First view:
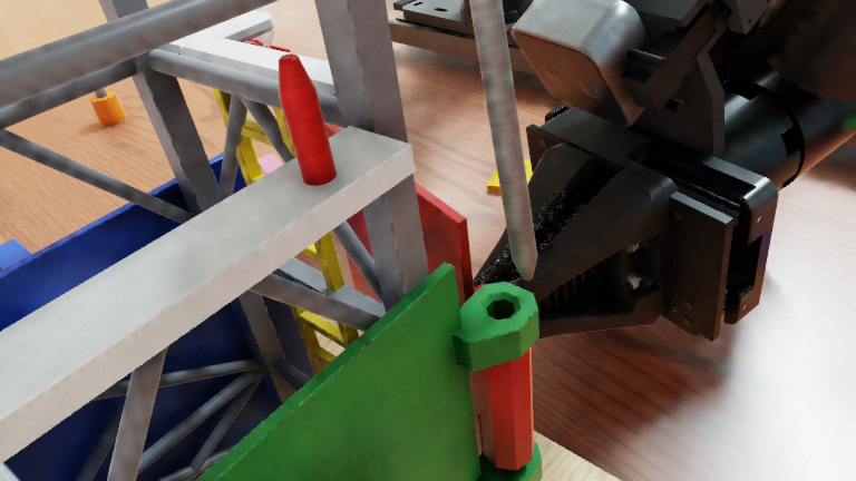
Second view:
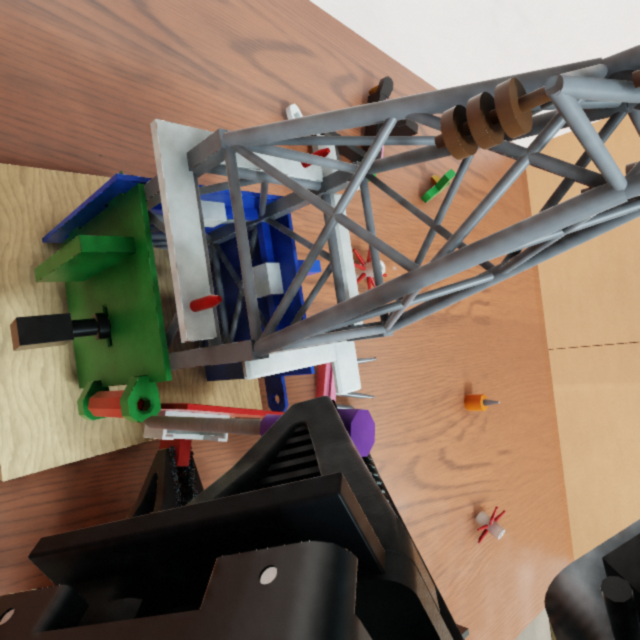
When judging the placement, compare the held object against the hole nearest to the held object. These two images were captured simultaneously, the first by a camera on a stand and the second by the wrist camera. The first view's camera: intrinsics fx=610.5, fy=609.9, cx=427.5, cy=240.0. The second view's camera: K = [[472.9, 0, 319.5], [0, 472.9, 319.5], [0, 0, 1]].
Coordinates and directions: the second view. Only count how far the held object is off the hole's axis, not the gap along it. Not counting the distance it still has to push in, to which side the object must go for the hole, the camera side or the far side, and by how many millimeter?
To the far side, 1 mm.
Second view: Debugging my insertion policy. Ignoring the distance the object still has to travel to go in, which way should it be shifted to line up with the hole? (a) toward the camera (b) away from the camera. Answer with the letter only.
b
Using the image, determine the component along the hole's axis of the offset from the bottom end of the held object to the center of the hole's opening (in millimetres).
4 mm
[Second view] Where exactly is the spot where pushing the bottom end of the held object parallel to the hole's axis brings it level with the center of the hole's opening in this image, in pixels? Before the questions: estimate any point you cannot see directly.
(141, 421)
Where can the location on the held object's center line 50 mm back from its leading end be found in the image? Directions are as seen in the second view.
(215, 425)
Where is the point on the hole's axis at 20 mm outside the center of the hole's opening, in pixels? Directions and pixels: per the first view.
(495, 239)
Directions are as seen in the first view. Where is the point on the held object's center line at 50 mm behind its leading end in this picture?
(496, 73)
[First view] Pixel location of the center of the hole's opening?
(500, 305)
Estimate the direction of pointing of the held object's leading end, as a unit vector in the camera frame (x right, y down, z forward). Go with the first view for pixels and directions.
[0.20, 0.85, 0.49]
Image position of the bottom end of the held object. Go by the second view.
(145, 421)
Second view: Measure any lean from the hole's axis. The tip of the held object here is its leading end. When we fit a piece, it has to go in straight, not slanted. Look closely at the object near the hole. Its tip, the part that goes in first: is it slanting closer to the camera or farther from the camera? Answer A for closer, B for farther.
A
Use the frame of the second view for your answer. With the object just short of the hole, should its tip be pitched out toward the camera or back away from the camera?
Back away from the camera
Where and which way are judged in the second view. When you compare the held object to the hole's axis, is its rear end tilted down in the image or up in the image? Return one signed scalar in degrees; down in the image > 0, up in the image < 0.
0
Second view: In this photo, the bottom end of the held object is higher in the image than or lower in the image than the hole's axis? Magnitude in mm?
Lower, 8 mm
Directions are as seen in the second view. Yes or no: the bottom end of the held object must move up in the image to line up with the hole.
Yes
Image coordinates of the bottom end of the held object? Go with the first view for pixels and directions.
(527, 278)
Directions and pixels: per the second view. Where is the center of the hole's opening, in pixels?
(145, 404)
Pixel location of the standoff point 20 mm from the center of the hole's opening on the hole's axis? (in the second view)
(164, 404)
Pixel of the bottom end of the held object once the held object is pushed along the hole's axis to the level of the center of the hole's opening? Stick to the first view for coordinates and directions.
(528, 291)
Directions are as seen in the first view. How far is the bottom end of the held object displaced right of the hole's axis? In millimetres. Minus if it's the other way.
7
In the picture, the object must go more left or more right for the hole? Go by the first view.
More left
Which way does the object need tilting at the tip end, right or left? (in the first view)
Left
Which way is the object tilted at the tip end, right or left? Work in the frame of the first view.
Right
